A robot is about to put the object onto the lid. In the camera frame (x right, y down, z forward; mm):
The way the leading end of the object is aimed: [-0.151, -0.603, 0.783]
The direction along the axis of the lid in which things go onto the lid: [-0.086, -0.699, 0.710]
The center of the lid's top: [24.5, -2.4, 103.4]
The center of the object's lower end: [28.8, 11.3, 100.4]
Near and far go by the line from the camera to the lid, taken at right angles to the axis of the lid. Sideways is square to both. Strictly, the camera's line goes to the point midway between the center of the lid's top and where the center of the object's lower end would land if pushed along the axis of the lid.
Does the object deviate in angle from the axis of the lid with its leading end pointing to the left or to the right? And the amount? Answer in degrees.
6° left
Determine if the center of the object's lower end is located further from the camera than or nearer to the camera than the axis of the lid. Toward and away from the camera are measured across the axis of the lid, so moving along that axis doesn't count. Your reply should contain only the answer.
further
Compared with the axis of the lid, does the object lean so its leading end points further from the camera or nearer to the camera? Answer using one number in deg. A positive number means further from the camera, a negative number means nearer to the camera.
5
